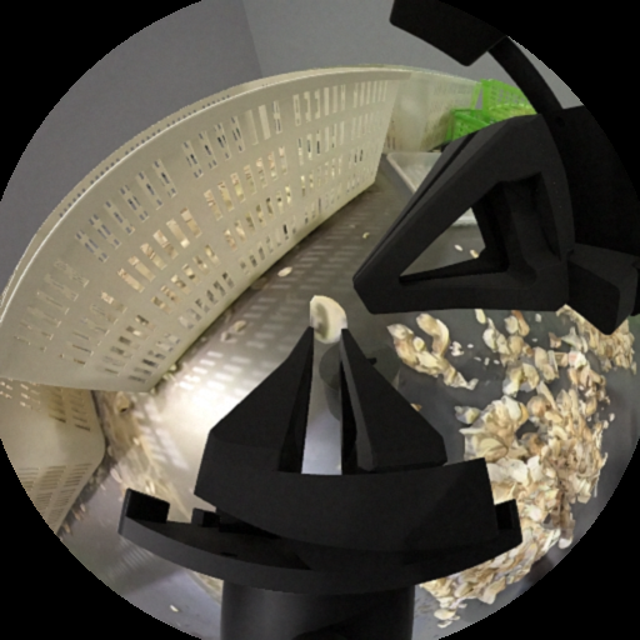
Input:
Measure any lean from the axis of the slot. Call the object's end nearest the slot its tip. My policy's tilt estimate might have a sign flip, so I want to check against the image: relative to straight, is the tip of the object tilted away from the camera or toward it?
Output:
The tip is tilted away from the camera.
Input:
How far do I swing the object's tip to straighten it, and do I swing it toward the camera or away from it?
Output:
11°, toward the camera
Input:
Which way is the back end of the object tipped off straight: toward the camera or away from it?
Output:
The back end is tipped toward the camera.
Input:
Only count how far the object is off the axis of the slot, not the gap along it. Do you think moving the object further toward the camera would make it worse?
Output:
Yes
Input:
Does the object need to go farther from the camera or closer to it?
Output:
Farther from the camera, by 5.6 mm.
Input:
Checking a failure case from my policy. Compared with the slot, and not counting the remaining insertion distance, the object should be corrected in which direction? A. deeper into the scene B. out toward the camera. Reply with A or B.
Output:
A
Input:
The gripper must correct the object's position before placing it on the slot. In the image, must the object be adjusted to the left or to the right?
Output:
To the right
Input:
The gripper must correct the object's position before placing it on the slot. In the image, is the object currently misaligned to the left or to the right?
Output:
To the left
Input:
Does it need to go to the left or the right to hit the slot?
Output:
right
